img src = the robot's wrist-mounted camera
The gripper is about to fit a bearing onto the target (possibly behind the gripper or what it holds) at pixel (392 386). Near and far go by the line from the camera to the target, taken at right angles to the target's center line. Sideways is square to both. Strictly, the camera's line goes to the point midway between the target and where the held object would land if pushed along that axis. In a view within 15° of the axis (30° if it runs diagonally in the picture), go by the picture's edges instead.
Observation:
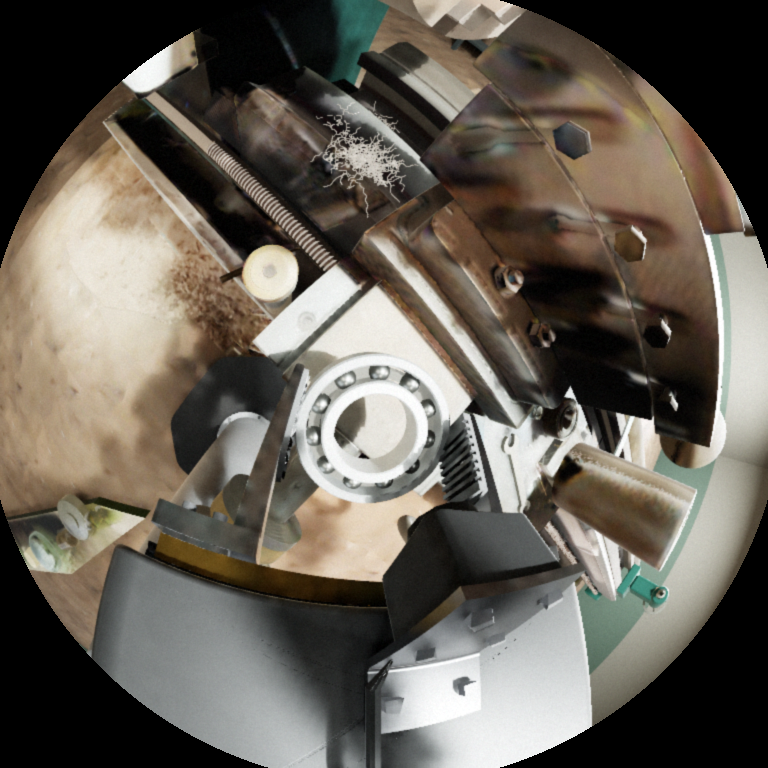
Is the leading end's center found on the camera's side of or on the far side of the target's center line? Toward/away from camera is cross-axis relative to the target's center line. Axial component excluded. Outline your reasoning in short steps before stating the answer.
Leading end at (369, 424), target at (392, 386)
Gap along the axis ≈ 53.9 mm
Pushed straight on, it lands at (347, 403)
Its miss has a component of 30.7 px towards the camera
Scale that way ≈ 1.39 px/mm
Offset = 30.7 / 1.39 = 22.1 mm
Final answer: Camera's side
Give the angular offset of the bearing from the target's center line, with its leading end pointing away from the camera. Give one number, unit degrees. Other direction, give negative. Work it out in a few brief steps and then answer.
Leading end at (369, 424)
10 mm back along its center line: (373, 430)
If it were straight, that would be at (375, 429)
The difference has a component of 1.2 px towards the camera
At about 2.04 px/mm, that's 1.2 / 2.04 = 0.6 mm
Its tail end leans asin(0.6 / 10) = 3° that way, so its leading end points away from the camera
Final answer: 3
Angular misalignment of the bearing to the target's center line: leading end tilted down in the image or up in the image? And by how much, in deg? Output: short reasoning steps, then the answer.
Leading end at (369, 424)
10 mm back along its center line: (373, 430)
If it were straight, that would be at (375, 429)
The difference has a component of 2.0 px down in the image
At about 2.18 px/mm, that's 2.0 / 2.18 = 0.9 mm
Its tail end leans asin(0.9 / 10) = 5° that way, so its leading end points up in the image
Final answer: Up, 5°
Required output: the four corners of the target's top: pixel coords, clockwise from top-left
(280, 376), (383, 277), (478, 394), (399, 484)
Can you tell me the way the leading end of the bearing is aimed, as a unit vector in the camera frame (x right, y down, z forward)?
[-0.23, -0.17, 0.96]
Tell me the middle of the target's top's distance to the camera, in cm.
19.3 cm
